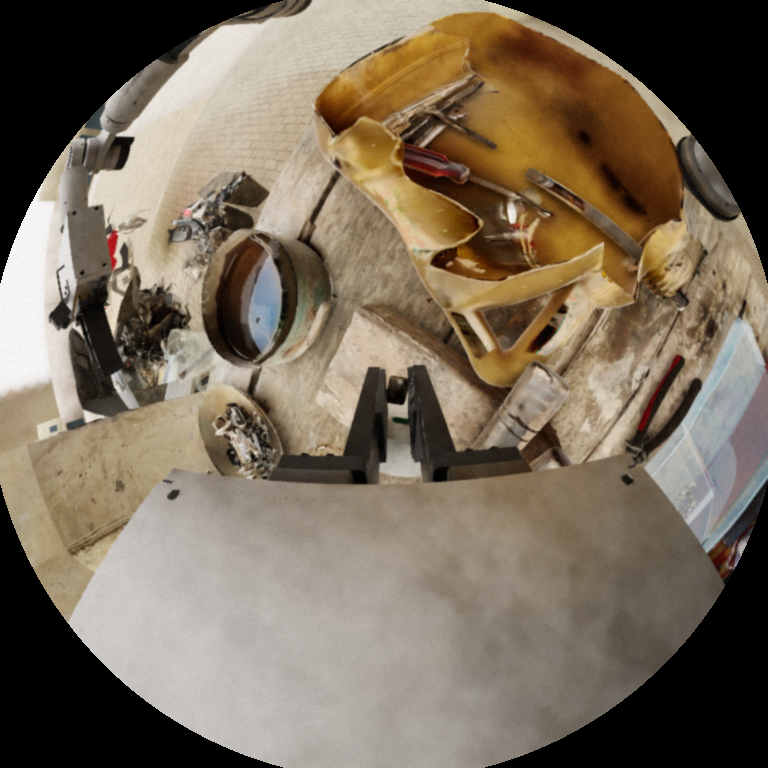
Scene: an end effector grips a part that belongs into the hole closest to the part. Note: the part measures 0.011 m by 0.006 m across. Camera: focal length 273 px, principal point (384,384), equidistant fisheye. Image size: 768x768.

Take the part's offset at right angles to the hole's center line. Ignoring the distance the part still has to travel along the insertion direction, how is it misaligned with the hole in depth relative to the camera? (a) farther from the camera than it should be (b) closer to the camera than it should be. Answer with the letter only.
b
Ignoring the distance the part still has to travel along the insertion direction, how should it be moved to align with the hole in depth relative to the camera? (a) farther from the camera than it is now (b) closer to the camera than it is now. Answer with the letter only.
a
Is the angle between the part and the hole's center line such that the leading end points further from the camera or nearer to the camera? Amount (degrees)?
further, 11 deg
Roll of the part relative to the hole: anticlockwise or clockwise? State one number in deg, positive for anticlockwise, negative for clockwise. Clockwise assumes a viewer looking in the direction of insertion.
1
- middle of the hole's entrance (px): (403,421)
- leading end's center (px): (394,402)
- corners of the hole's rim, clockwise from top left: (393,416), (413,419), (414,425), (393,422)
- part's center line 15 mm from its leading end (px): (399,379)
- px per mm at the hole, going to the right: 1.7
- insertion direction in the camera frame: [-0.16, 0.94, 0.30]
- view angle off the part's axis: 58 deg
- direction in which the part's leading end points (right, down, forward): [-0.16, 0.87, 0.47]
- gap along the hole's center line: 11.1 mm
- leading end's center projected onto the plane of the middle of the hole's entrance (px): (391,420)
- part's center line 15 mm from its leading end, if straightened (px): (399,377)
